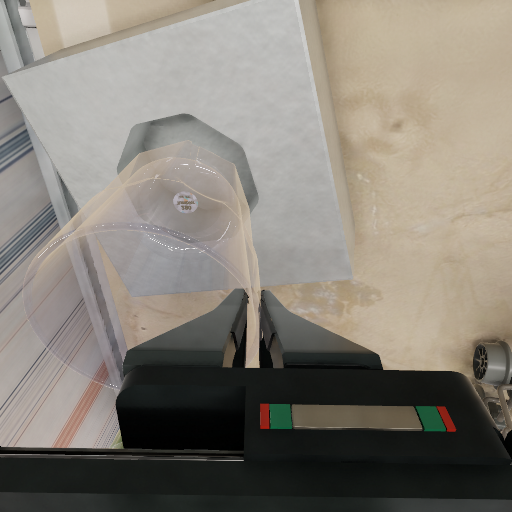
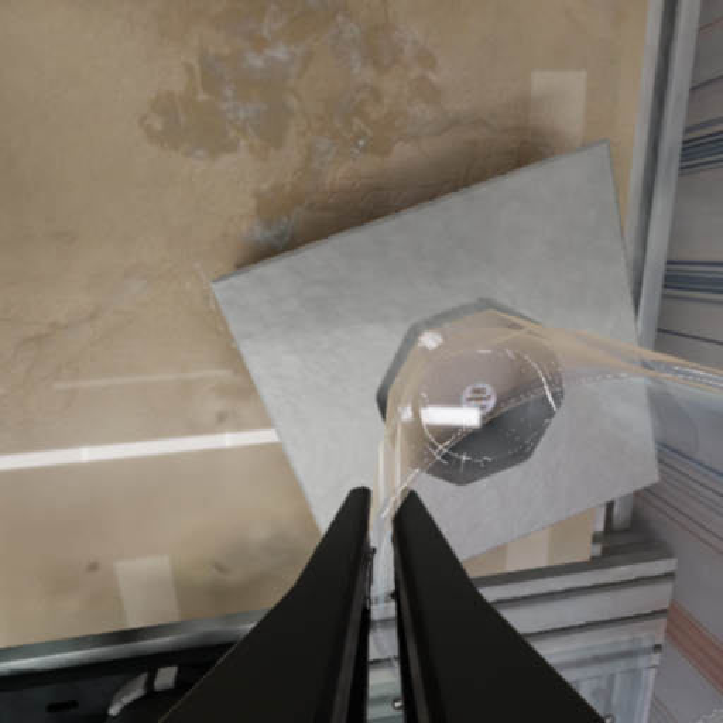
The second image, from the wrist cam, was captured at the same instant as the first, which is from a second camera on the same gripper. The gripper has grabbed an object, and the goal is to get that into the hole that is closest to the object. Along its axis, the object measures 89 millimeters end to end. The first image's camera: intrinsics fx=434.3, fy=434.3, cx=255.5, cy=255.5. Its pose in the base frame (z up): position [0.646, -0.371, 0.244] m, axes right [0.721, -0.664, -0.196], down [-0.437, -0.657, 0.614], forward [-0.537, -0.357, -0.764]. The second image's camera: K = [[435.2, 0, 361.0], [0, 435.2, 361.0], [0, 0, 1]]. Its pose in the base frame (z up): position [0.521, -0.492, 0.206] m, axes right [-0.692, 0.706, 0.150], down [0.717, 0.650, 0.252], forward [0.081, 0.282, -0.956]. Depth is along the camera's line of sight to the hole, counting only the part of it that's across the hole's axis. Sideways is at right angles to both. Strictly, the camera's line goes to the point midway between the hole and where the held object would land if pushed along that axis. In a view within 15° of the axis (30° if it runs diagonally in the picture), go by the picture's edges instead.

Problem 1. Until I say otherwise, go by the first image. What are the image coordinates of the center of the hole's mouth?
(186, 185)
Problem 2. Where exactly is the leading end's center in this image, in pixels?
(186, 199)
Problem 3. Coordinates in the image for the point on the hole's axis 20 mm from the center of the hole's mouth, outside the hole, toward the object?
(173, 205)
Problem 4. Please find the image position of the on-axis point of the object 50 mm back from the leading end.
(167, 257)
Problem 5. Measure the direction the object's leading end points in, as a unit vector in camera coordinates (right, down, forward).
[0.04, -0.59, 0.80]
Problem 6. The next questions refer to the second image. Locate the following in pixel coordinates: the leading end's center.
(476, 395)
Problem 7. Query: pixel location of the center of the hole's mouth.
(473, 396)
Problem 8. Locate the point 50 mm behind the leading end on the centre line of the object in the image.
(523, 468)
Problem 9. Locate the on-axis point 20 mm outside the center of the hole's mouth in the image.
(496, 415)
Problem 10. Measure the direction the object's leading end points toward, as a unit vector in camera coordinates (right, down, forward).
[0.01, -0.30, 0.95]
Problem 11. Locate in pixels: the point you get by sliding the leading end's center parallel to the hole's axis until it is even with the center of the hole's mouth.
(467, 388)
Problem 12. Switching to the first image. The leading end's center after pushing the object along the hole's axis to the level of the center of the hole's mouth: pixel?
(191, 191)
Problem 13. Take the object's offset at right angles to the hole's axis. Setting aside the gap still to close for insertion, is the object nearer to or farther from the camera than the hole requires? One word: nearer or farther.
farther
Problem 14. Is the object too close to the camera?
No.
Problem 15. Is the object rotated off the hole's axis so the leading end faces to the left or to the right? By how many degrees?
left, 6.5 degrees
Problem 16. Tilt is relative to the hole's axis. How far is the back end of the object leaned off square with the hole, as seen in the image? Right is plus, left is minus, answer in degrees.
6.5°
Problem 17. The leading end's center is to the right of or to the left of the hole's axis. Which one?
right
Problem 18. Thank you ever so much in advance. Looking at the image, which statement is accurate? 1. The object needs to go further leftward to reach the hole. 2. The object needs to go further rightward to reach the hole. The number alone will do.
1
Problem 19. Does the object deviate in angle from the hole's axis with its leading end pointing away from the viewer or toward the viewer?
away
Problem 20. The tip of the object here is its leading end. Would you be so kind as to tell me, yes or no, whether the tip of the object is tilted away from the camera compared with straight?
Yes
